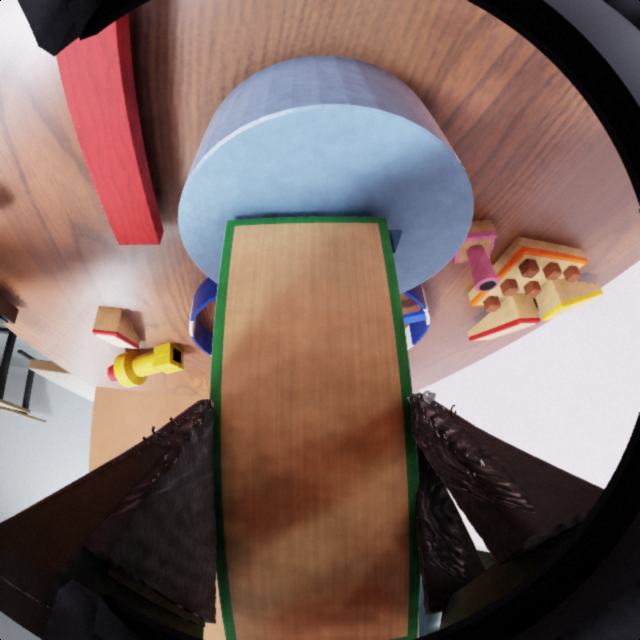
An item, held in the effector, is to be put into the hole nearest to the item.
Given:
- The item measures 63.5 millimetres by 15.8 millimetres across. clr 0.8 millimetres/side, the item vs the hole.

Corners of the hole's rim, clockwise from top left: (253,233), (402,229), (394,253), (259,257)
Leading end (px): (306,227)
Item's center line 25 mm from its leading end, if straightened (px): (308,278)
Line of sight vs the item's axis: 51.8 deg
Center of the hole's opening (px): (328,242)
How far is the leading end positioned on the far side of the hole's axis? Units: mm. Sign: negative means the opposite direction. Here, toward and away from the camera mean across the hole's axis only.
-14.0
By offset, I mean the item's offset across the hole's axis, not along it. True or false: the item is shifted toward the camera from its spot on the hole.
True
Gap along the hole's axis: 2.6 mm
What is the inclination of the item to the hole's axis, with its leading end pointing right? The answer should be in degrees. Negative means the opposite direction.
0.6
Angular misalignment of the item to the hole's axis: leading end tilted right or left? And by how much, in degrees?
0.6 deg right
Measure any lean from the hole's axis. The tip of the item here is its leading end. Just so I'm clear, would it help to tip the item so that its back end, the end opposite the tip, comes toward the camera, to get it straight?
Yes
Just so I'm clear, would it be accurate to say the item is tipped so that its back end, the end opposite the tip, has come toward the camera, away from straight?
No
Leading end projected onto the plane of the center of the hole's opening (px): (306,222)
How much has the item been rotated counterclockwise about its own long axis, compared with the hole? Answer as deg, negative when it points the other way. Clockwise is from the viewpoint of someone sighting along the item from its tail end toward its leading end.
-1.1
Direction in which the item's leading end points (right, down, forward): [-0.04, -0.93, 0.36]
